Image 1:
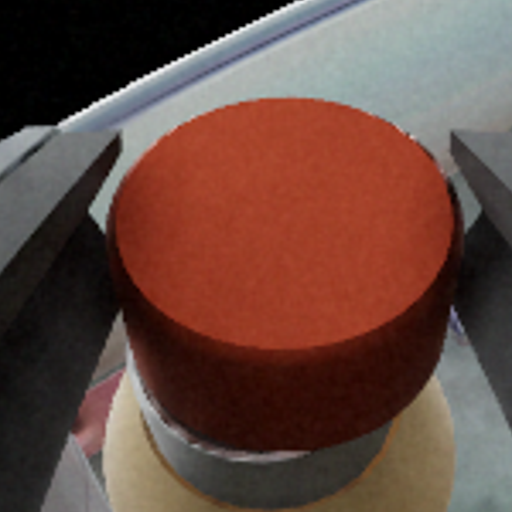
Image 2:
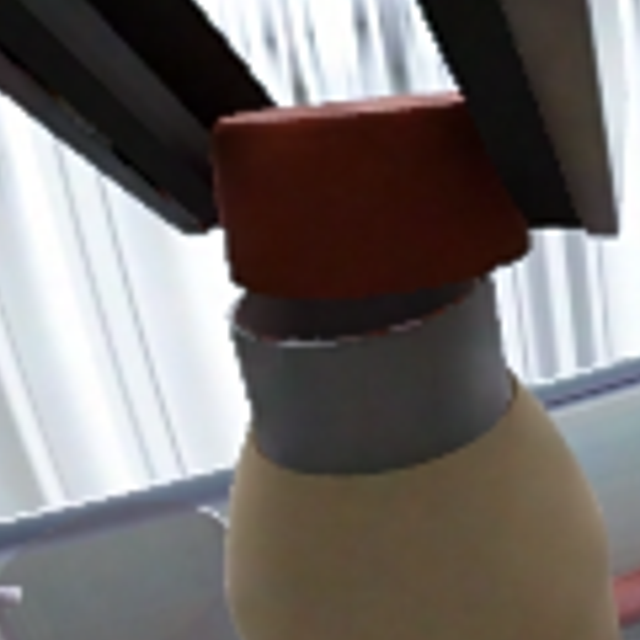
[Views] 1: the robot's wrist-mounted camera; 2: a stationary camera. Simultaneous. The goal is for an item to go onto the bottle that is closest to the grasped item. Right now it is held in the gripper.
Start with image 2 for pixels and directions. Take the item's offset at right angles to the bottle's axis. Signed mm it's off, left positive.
-3.5 mm
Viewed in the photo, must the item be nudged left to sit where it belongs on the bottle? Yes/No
Yes
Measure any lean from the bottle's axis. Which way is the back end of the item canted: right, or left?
It's canted right.
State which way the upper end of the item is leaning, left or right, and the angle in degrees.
Right, 4.2 degrees
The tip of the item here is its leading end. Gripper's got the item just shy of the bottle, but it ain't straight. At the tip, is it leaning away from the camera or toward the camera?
Toward
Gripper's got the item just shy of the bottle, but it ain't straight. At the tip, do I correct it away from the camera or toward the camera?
Away
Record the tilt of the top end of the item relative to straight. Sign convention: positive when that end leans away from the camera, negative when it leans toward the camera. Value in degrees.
6.9°
